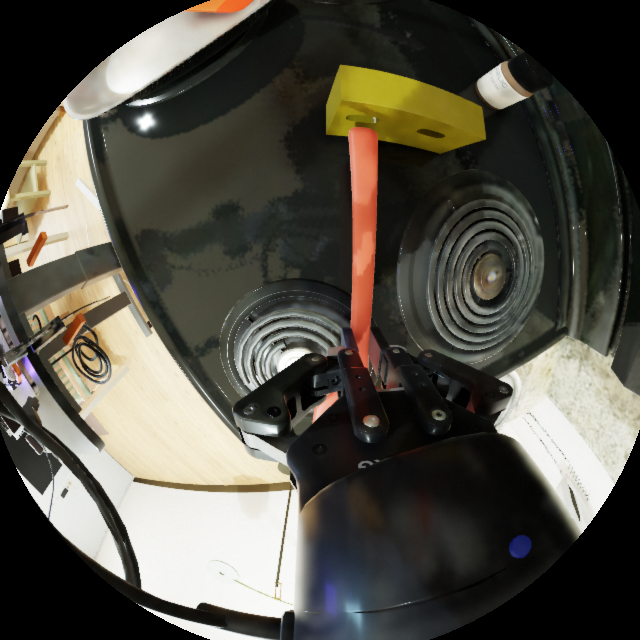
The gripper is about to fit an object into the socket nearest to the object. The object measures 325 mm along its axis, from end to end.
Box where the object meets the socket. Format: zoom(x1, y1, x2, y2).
zoom(300, 70, 450, 220)
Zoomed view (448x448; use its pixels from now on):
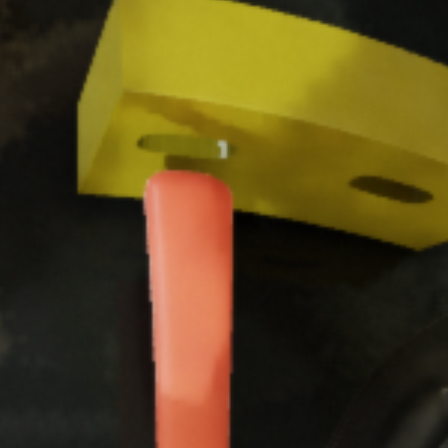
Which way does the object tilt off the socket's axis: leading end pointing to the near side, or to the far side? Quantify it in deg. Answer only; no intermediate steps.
far side, 3°
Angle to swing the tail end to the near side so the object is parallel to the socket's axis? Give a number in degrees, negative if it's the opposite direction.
-3
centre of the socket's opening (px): [187, 146]
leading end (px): [187, 175]
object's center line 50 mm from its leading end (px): [192, 371]
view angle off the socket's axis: 64°
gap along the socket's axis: 9 mm
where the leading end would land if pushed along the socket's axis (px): [186, 142]
